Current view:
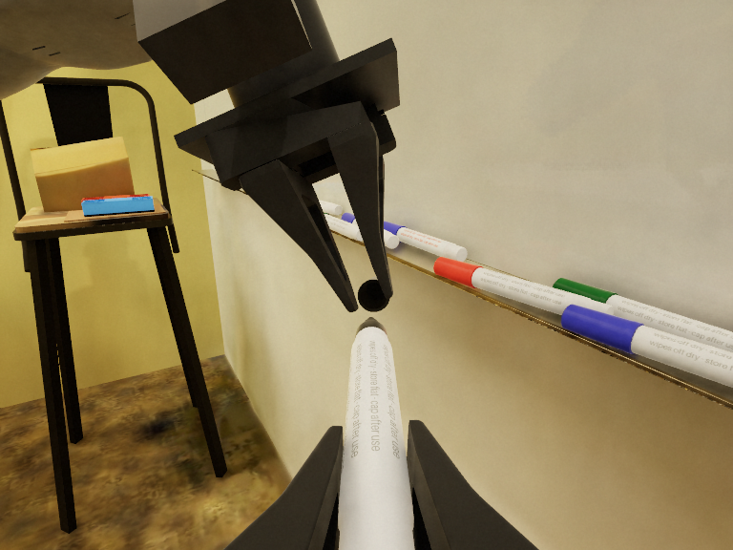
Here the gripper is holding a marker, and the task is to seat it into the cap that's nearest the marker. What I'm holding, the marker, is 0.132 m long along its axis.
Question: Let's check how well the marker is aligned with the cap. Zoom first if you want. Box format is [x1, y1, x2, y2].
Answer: [330, 250, 430, 350]
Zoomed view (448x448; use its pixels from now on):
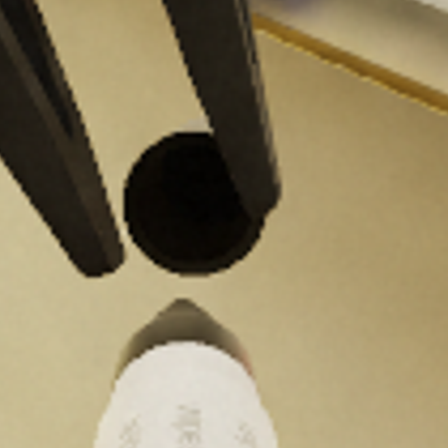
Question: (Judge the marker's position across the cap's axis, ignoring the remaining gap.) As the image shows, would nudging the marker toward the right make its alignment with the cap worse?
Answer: Yes
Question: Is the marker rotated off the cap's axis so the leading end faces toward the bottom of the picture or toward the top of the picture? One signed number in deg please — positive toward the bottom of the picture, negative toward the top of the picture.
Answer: -11
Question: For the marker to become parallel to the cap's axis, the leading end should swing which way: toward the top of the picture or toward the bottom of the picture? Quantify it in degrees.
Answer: Down, 11°
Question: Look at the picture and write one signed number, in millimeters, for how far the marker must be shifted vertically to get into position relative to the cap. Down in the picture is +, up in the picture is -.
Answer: -6.9 mm
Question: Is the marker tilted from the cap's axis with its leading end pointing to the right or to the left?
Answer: Left
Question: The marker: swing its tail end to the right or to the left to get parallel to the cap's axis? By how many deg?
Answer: Left, 4°
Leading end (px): x=182, y=308
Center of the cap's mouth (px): x=194, y=204
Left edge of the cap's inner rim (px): x=135, y=203
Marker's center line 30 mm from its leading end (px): x=185, y=428
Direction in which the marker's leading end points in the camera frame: [0.00, -0.26, 0.97]
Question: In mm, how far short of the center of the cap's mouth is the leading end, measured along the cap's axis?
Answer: Unclear from nearly end-on: about 26 to 51 mm. A side view would help.
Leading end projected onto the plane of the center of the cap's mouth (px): x=202, y=260
